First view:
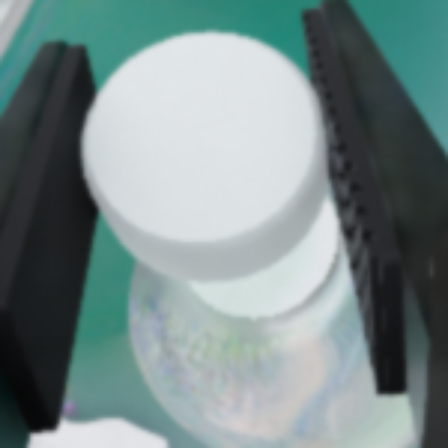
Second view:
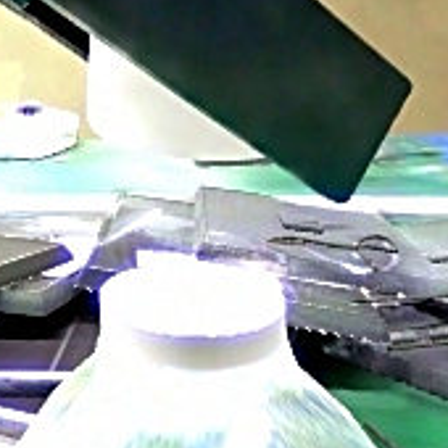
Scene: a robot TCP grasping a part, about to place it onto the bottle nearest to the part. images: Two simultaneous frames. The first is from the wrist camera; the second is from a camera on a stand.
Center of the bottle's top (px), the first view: (256, 239)
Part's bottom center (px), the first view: (214, 175)
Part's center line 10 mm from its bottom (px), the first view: (206, 151)
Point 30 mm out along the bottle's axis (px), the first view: (215, 189)
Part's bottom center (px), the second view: (192, 125)
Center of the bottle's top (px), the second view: (189, 295)
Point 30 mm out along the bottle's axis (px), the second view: (176, 116)
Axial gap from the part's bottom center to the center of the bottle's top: 28.0 mm
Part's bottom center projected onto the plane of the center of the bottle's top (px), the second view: (204, 292)
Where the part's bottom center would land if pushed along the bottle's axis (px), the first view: (253, 224)
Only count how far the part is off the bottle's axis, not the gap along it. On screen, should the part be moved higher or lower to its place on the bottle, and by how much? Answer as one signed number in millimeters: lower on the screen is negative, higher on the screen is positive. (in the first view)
-3.0 mm
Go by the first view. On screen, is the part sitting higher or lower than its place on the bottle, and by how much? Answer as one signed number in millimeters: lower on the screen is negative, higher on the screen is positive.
+3.0 mm
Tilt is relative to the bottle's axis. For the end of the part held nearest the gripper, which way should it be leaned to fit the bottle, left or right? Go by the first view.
left
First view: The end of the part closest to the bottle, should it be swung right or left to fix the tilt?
It should be swung right.
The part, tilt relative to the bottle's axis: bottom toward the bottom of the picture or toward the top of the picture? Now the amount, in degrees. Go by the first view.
Down, 1°
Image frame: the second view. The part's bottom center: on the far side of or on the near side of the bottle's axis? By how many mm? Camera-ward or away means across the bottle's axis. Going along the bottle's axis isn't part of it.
Far side, 1.9 mm
